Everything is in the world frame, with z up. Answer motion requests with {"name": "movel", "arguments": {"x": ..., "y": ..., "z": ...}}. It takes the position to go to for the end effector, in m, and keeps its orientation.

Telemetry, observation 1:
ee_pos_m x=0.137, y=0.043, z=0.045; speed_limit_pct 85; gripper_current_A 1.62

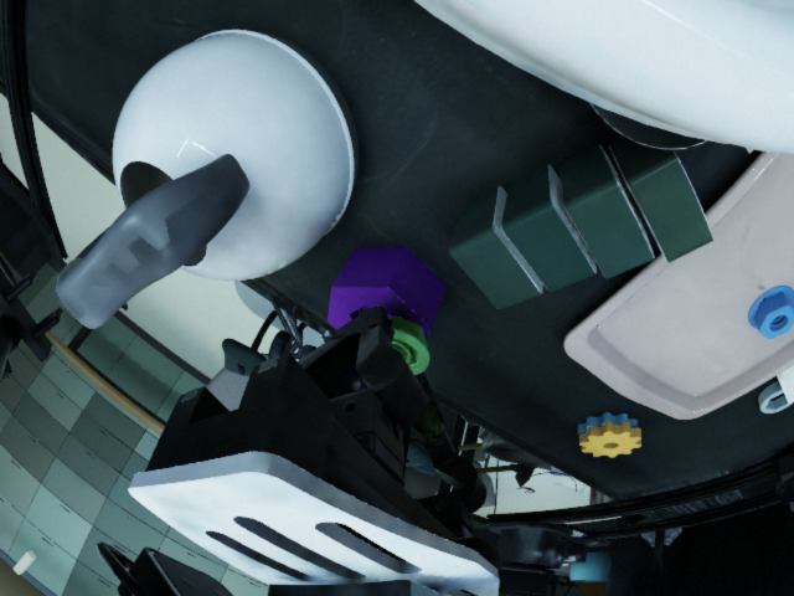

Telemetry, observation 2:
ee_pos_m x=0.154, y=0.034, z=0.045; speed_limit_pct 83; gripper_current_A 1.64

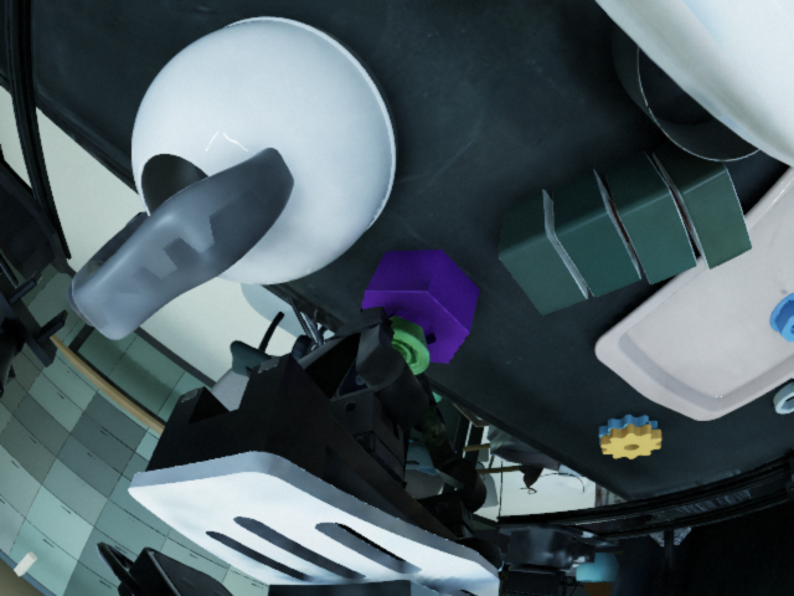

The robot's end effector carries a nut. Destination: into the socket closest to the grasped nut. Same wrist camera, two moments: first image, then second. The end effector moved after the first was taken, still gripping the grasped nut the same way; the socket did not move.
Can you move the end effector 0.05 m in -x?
{"name": "movel", "arguments": {"x": 0.104, "y": 0.034, "z": 0.045}}
